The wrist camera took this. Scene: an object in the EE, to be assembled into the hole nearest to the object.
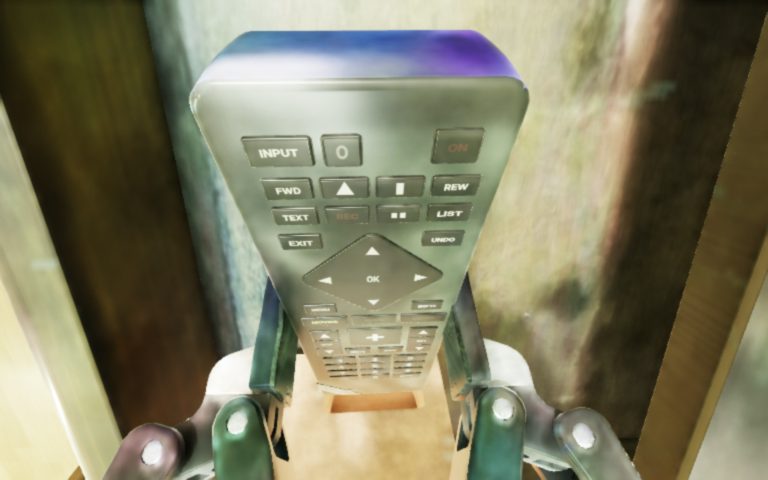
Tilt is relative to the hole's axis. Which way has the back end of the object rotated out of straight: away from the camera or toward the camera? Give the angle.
Toward the camera, 16°

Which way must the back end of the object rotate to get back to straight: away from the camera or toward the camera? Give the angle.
Away from the camera, 16°
